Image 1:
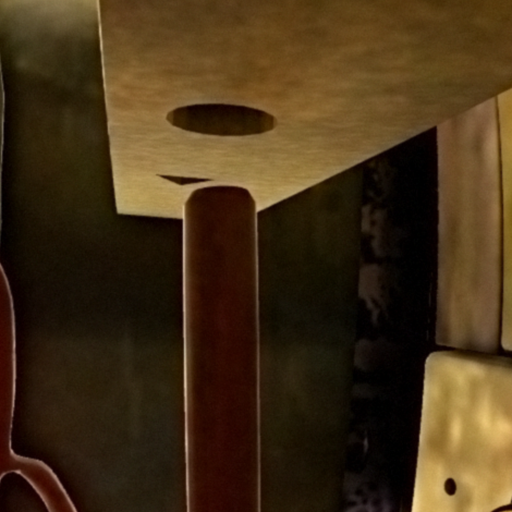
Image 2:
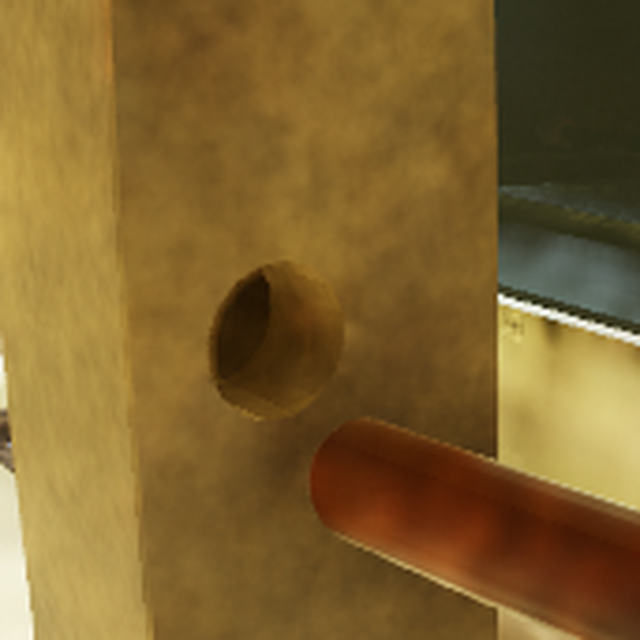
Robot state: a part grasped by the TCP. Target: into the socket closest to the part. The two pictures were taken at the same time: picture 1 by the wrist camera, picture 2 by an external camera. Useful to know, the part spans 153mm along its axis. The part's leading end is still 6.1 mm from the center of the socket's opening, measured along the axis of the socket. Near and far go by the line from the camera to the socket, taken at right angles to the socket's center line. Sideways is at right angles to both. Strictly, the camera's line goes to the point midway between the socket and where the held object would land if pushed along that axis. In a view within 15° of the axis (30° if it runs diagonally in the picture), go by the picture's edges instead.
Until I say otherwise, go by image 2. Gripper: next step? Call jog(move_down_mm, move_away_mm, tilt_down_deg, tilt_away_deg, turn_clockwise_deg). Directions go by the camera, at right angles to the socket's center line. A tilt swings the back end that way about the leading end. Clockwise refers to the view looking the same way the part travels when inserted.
jog(-6.7, -6.3, 4, -2, 0)
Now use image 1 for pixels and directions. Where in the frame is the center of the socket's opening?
[221, 121]
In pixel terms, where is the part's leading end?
[220, 191]
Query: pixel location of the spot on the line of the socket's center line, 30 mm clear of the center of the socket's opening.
[205, 404]
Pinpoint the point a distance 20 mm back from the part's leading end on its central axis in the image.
[221, 357]
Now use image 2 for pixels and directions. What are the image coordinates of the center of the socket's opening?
[277, 341]
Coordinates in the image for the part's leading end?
[345, 470]
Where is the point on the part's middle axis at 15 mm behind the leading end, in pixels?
[480, 523]
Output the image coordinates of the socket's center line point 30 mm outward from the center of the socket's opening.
[539, 449]
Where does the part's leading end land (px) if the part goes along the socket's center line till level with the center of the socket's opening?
[301, 448]
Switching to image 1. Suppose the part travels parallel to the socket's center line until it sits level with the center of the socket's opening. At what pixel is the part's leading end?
[223, 141]
